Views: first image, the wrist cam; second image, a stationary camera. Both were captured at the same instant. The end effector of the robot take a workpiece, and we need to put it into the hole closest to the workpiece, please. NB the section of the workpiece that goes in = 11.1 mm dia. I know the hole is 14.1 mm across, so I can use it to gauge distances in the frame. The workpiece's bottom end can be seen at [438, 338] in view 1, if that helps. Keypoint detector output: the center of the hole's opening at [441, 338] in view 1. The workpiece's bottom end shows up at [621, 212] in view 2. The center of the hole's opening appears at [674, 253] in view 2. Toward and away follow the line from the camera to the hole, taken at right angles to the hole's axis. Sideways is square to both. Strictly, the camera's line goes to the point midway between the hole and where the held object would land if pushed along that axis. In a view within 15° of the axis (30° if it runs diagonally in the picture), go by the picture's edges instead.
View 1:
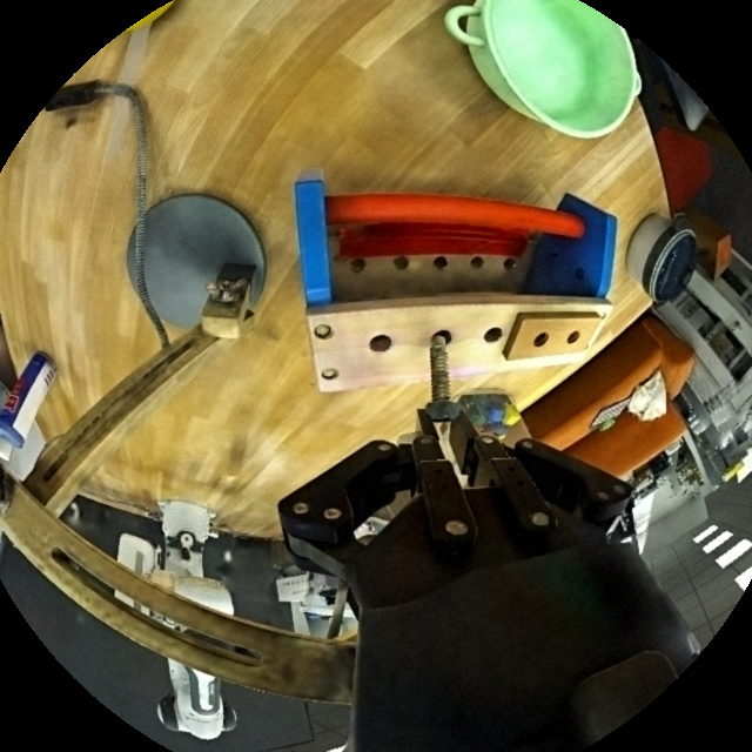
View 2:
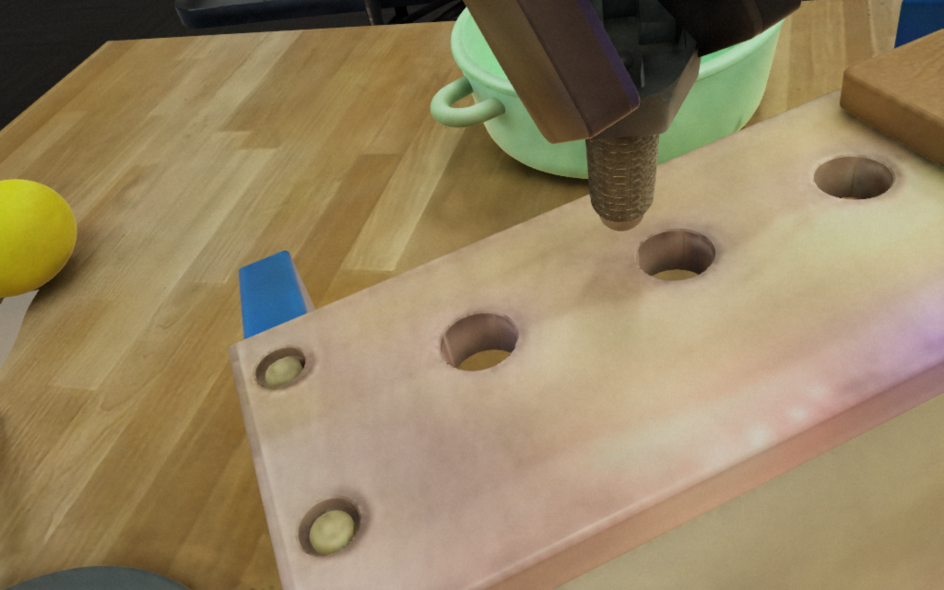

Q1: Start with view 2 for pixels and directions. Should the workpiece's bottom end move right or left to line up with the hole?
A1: Right
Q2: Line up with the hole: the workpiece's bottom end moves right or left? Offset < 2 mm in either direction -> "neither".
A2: Right
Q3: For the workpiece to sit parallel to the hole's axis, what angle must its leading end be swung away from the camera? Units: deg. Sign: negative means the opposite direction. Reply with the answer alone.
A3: -26.1
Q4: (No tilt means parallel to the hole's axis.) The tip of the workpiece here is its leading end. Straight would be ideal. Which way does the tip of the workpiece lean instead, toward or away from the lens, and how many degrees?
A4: Away from the lens, 26.1°
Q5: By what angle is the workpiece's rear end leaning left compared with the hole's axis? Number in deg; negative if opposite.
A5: -3.1
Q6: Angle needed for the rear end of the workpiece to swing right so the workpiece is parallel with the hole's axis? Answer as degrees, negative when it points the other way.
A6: -3.1
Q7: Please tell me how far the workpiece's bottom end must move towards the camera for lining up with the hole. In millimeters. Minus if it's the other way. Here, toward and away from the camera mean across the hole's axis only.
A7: 4
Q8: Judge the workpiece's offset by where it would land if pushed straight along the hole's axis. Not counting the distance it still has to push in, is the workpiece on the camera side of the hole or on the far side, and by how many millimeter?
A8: On the far side, 4 mm.
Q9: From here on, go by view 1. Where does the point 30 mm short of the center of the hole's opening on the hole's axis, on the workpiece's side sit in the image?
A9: [456, 371]
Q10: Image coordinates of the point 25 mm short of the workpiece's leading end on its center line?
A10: [440, 376]
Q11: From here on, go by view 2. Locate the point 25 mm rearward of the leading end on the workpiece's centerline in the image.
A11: [621, 144]
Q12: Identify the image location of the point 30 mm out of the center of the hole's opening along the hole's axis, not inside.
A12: [670, 116]
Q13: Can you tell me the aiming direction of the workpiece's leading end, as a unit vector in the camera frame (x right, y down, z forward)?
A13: [0.17, 0.34, 0.93]
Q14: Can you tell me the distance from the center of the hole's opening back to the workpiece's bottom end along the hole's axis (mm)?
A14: 8
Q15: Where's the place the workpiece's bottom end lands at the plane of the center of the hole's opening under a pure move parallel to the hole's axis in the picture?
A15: [624, 244]
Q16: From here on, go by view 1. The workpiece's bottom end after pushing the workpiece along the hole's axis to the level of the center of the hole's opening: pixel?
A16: [434, 330]
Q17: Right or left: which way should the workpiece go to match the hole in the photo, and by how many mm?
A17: Right, 2 mm
